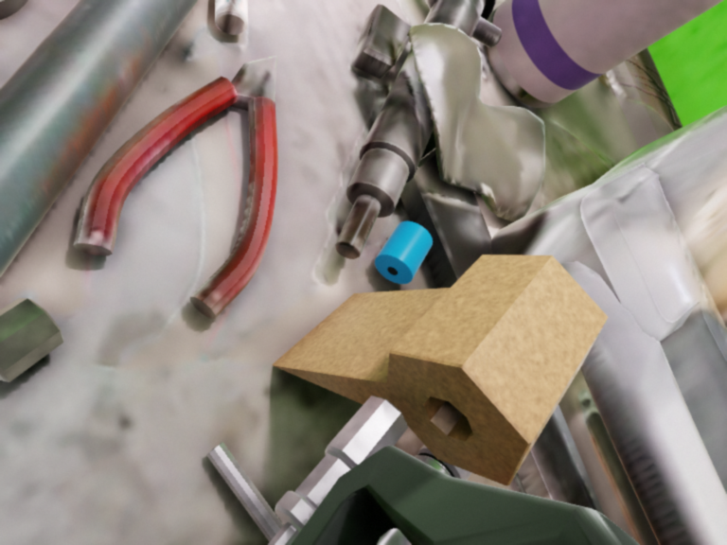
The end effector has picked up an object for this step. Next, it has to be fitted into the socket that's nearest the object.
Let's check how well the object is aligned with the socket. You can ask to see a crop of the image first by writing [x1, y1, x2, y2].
[230, 235, 540, 545]
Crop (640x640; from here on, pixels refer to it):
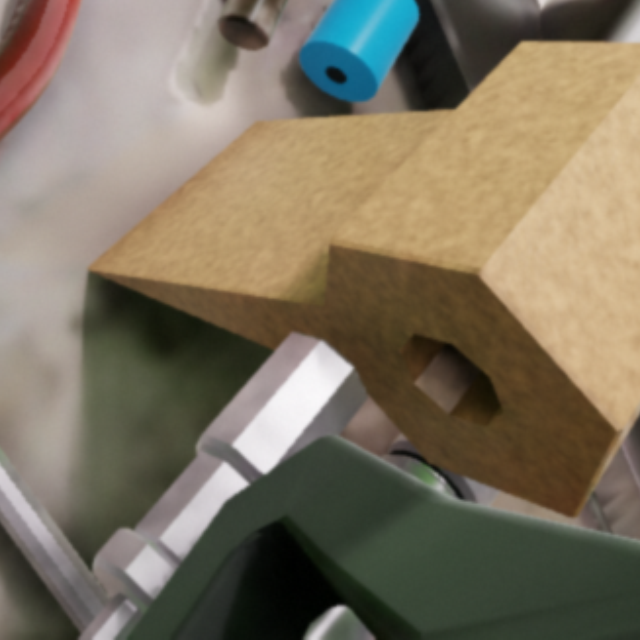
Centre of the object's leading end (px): (327, 367)
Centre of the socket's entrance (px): (450, 380)
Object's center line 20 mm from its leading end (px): (219, 499)
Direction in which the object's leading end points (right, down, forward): [0.61, -0.55, 0.57]
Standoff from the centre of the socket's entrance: 5.4 mm
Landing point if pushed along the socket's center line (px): (354, 336)
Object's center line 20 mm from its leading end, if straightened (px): (215, 496)

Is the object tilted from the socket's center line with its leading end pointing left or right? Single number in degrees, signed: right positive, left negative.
-1

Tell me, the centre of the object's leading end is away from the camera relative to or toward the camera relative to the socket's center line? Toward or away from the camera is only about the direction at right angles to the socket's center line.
Away

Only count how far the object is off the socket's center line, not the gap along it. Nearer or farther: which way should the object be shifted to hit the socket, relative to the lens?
Nearer
